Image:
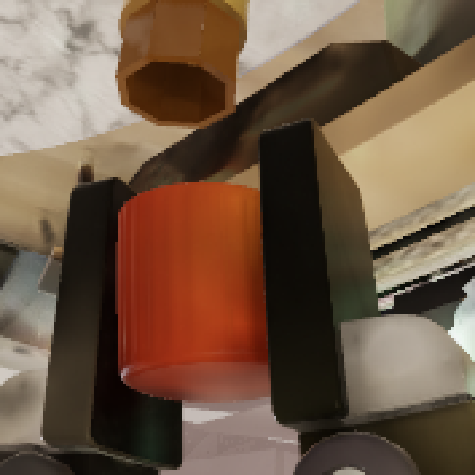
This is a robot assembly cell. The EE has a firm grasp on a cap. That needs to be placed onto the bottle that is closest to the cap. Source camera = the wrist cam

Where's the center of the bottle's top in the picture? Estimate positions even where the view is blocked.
(177,94)
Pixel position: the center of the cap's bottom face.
(209,224)
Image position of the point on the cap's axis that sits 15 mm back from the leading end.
(209,333)
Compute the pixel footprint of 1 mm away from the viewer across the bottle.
4.0
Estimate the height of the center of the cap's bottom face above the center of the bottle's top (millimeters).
21.5 mm
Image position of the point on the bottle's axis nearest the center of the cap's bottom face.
(161,224)
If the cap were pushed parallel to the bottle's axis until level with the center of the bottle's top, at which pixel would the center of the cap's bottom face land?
(218,92)
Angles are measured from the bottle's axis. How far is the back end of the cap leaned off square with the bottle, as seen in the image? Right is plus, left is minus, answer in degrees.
3°
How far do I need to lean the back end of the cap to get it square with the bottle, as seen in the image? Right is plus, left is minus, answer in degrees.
-3°
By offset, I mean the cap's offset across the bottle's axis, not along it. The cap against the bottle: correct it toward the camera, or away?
away
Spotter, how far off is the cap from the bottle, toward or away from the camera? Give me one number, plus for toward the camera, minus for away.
+1.5 mm
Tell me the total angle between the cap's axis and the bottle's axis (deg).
3°
